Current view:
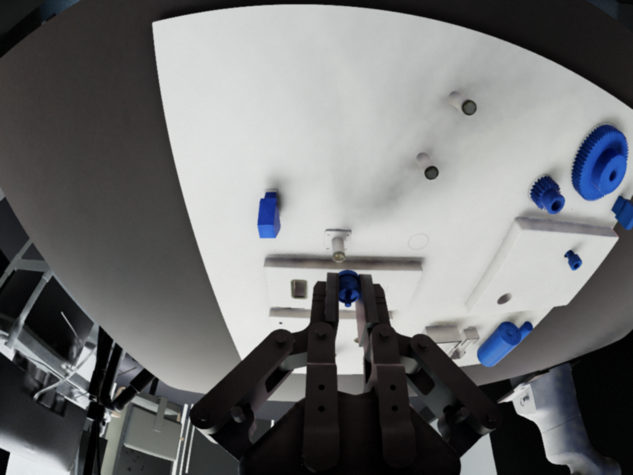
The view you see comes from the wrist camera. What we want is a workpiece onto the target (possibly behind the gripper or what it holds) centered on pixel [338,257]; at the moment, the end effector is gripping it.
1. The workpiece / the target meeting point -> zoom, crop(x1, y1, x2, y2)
crop(300, 230, 400, 330)
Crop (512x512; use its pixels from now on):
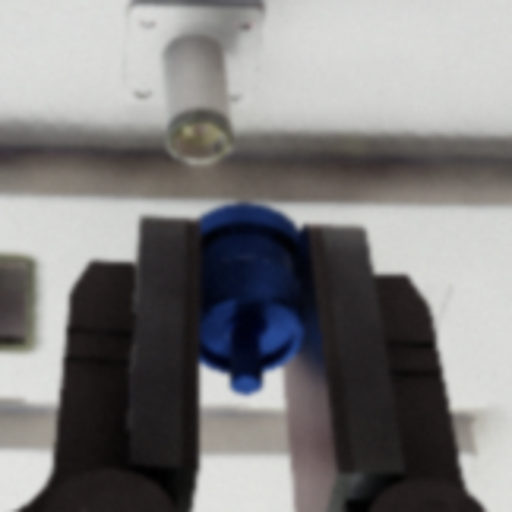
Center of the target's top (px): [200, 142]
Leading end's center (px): [242, 243]
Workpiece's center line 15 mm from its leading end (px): [246, 337]
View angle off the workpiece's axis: 44°
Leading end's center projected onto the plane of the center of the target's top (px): [236, 157]
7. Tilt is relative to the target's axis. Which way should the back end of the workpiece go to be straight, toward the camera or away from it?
Away from the camera, by 6°.
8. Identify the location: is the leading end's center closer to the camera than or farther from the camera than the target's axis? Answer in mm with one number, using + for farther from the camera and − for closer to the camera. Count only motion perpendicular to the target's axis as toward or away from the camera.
3.2
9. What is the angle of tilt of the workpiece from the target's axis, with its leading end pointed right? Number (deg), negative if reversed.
2
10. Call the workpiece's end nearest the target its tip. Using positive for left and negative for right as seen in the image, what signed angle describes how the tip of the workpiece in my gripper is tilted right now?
-2°
